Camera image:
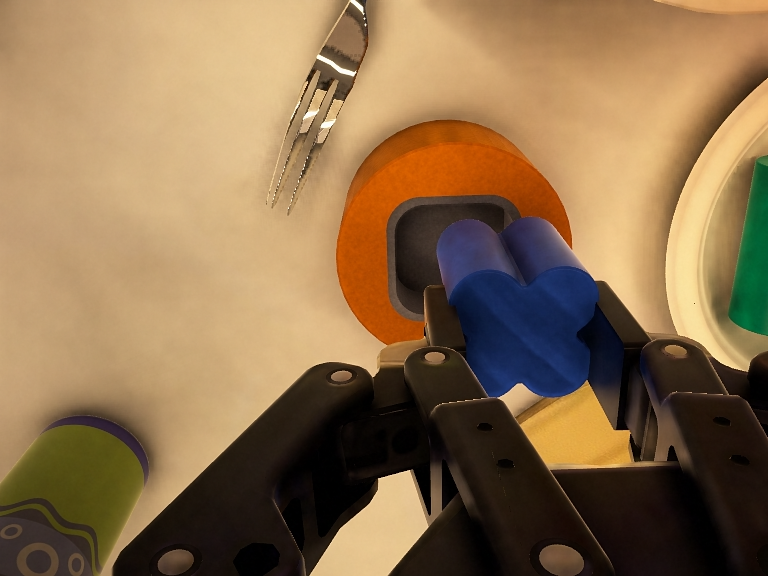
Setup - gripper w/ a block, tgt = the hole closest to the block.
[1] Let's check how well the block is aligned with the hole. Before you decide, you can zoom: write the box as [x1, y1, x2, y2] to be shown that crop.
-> [300, 80, 680, 460]
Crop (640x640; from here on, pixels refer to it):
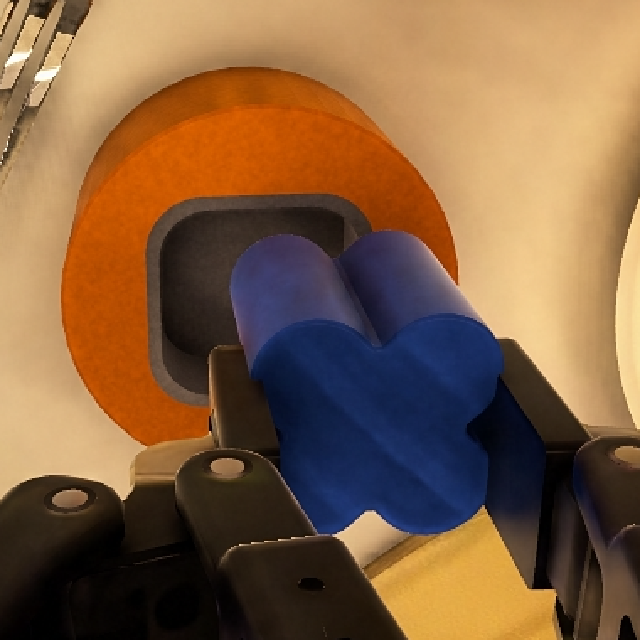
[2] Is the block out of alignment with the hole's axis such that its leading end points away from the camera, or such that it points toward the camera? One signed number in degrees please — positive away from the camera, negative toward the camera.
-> 0
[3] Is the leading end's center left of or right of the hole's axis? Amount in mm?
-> Right, 11.1 mm
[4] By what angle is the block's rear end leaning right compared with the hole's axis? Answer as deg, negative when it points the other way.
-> 0
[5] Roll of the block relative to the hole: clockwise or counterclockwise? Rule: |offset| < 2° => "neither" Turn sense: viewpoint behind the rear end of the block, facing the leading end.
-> neither
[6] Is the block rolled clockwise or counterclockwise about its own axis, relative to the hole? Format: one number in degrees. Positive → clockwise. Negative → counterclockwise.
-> -1
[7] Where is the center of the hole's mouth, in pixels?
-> (259,304)
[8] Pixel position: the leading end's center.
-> (331,328)
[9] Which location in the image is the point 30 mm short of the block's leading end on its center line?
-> (363,404)
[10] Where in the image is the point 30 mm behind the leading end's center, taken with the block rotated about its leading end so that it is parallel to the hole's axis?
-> (361,403)
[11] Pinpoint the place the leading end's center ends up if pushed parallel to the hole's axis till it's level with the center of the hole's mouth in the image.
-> (319,298)
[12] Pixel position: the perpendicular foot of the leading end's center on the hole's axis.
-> (266,335)
